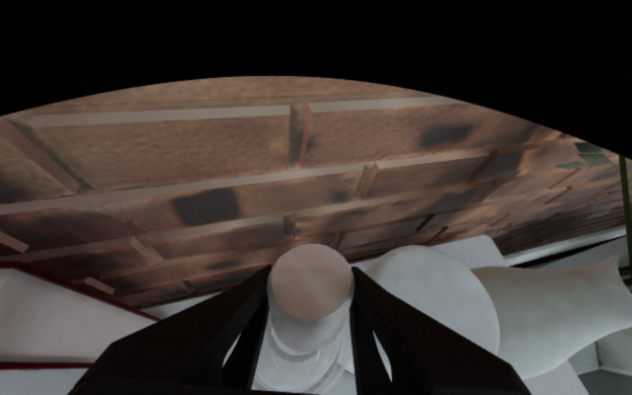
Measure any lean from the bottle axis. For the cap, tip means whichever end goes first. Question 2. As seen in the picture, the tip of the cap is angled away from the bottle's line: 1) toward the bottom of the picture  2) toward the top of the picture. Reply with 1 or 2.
1
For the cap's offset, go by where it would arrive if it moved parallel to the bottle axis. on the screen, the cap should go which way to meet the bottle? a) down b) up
a
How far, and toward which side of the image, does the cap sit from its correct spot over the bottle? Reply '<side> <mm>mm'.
right 2.1mm
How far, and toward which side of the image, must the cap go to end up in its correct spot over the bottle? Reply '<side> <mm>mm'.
left 2.1mm
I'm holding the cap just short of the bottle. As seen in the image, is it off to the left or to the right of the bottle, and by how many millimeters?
To the right, 2.1 mm
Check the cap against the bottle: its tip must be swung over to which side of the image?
Left
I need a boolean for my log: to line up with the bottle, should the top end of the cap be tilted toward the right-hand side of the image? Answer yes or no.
yes
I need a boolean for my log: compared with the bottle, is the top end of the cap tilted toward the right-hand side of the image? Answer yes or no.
no
